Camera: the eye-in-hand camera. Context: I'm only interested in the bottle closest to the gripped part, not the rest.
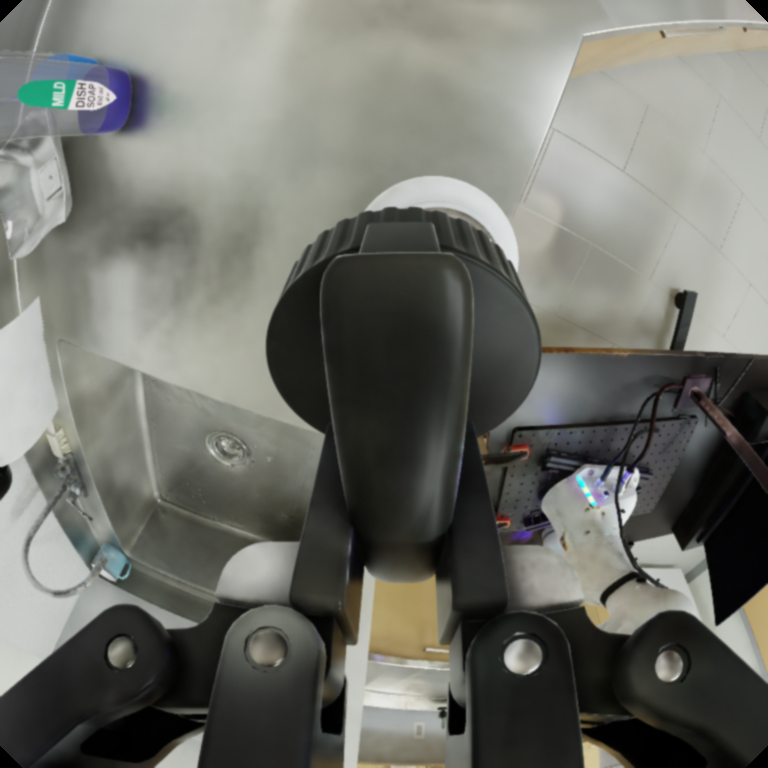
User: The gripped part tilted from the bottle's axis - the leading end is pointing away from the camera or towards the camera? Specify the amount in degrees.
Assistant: Towards, 13°
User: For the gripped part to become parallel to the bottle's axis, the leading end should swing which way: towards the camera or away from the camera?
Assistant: Away
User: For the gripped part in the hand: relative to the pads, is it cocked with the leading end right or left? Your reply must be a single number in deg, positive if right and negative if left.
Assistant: 1
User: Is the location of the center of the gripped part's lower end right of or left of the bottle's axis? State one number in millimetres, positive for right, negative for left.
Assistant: -14.4
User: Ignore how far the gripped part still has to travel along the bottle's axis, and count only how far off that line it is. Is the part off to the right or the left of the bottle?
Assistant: It's off to the left.
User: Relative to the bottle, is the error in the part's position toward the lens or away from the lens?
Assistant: Toward the lens
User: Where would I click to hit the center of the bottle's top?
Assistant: (440, 280)
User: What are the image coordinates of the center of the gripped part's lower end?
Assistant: (403, 323)
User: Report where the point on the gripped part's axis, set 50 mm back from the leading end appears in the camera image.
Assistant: (400, 479)
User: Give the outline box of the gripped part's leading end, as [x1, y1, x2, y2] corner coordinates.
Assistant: [284, 205, 523, 404]
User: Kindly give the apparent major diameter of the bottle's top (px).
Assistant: 132 px
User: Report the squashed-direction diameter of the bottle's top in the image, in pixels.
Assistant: 124 px
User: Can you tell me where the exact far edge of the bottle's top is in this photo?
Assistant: (446, 340)
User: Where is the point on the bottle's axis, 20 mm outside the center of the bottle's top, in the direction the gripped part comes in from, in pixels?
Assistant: (444, 294)
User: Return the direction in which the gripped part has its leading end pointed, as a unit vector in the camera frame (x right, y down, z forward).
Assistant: [0.05, -0.71, 0.71]
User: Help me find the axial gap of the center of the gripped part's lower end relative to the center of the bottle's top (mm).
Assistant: 56.9 mm
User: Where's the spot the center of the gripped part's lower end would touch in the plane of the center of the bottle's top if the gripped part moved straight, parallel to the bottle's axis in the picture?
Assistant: (405, 272)
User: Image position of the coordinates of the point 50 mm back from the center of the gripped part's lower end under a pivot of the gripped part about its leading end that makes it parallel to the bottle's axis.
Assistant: (398, 439)
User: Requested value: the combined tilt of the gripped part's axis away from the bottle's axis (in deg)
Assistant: 13°
